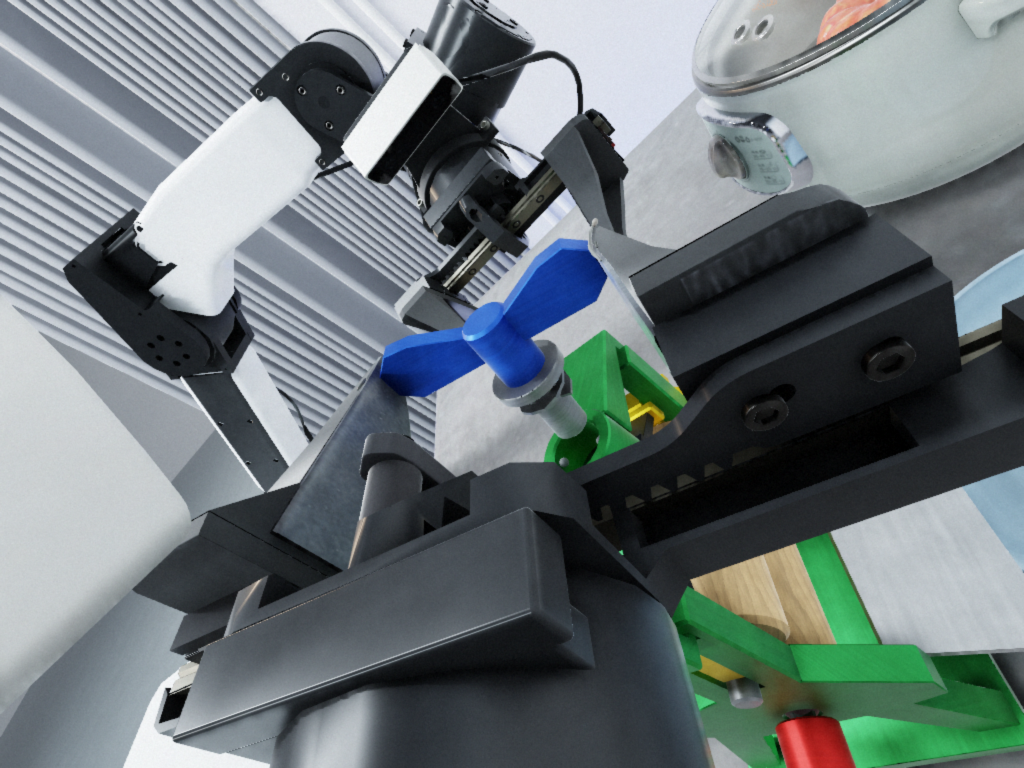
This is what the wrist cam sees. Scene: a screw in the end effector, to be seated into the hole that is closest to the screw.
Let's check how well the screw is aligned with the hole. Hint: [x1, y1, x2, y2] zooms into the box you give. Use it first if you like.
[440, 270, 670, 500]
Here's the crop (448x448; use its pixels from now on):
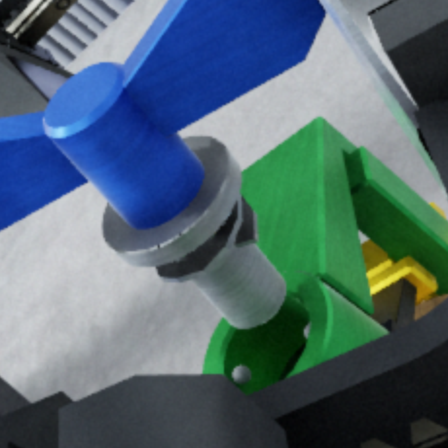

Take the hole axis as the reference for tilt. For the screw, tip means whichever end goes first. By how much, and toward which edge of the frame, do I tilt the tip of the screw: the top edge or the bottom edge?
10.5° toward the top edge

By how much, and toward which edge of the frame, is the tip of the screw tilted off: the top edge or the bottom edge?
10.5° toward the bottom edge

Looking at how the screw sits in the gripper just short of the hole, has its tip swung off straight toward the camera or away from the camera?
Its tip has swung 5.4° away from the camera.

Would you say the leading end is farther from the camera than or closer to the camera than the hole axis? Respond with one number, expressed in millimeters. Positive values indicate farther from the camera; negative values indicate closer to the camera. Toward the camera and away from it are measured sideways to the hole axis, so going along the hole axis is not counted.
-0.3

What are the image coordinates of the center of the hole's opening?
(262, 343)

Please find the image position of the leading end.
(259, 304)

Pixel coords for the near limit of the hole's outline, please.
(292, 366)

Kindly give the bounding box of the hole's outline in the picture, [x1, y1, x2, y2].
[220, 293, 306, 397]

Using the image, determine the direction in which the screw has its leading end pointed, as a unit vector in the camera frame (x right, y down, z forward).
[0.56, 0.62, 0.55]

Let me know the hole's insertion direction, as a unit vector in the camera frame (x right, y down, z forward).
[0.72, 0.51, 0.48]

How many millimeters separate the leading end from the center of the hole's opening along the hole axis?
5.5 mm

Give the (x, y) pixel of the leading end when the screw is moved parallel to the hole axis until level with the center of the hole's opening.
(280, 319)

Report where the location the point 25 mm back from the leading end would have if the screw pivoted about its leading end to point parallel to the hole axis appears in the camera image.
(156, 231)

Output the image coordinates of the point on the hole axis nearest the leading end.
(241, 329)

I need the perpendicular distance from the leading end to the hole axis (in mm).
5.3
